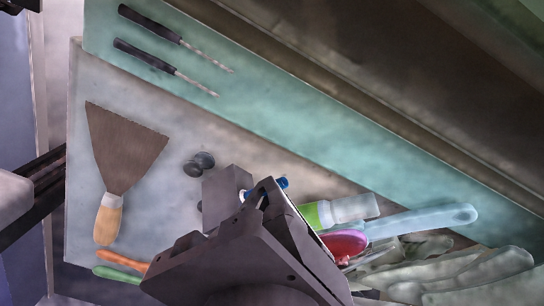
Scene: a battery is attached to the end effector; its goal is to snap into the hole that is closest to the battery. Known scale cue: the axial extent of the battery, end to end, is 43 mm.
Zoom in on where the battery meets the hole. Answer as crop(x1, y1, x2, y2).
crop(190, 150, 290, 250)
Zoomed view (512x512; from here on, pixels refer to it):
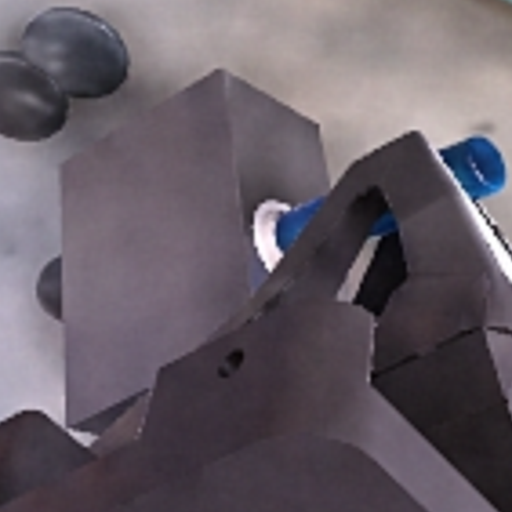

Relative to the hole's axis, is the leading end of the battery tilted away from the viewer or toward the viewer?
away

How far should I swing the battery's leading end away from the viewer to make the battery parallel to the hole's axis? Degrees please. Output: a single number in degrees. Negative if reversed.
-8

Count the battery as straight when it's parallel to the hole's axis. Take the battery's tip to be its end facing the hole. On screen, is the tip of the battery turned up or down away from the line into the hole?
up

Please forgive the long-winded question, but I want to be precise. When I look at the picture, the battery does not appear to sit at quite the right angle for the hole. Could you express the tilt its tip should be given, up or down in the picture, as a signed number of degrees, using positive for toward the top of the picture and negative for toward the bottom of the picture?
-5°

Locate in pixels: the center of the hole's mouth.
[289, 247]

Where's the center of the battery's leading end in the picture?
[291, 239]

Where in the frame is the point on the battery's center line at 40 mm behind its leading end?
[475, 167]

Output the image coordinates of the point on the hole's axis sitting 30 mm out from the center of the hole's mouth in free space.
[425, 176]

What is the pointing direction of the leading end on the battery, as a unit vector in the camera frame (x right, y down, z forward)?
[-0.80, 0.38, 0.46]

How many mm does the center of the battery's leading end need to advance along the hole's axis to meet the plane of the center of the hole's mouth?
2 mm

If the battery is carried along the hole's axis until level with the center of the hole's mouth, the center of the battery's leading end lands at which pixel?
[282, 243]
